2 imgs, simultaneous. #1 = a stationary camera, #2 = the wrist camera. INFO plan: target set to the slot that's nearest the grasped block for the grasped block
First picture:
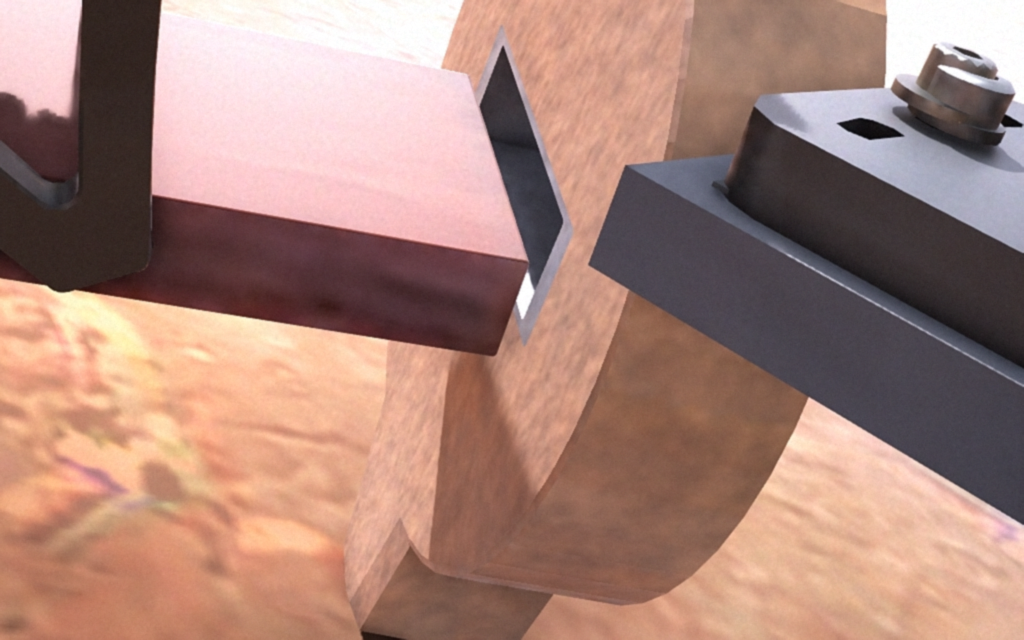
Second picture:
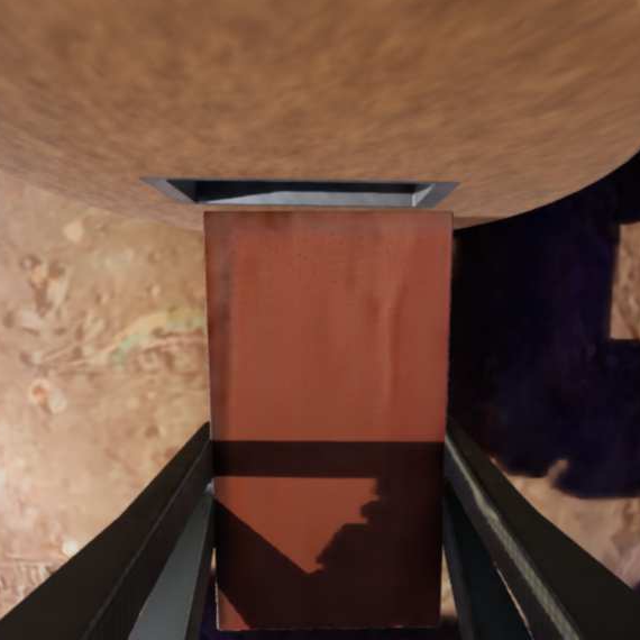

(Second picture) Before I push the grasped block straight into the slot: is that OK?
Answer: Not yet. Swing the grasped block's back end 3° towards the camera, pivoting on its leading end. Move the grasped block 6.7 mm left and 3.9 mm towards the camera. Then push it straight in.

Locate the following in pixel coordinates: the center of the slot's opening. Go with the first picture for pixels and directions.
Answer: [512, 173]

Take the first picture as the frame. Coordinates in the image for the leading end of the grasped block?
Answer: [482, 207]

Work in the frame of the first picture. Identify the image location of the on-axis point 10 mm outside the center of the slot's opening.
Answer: [456, 159]

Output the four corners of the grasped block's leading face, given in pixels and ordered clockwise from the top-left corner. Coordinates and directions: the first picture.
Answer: [470, 73], [531, 263], [496, 359], [442, 160]

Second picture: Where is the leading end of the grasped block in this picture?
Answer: [328, 217]

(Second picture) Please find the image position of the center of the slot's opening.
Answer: [303, 194]

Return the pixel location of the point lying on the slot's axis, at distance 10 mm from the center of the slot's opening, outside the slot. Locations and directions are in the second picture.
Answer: [302, 233]

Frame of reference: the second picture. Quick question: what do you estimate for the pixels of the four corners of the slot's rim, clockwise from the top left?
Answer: [164, 179], [436, 183], [415, 206], [195, 203]

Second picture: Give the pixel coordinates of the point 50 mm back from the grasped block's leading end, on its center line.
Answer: [328, 396]

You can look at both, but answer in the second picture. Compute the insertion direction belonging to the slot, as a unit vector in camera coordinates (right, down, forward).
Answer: [0.01, -1.00, -0.05]

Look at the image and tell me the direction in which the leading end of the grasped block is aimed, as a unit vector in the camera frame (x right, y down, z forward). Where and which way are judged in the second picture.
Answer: [0.00, -1.00, -0.10]

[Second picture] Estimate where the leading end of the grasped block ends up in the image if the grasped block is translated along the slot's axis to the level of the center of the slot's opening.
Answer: [328, 199]

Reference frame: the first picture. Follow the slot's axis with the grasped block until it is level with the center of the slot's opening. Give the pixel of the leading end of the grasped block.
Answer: [509, 213]

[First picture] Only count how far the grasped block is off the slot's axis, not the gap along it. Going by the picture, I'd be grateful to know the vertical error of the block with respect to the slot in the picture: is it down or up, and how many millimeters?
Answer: Down, 6.6 mm
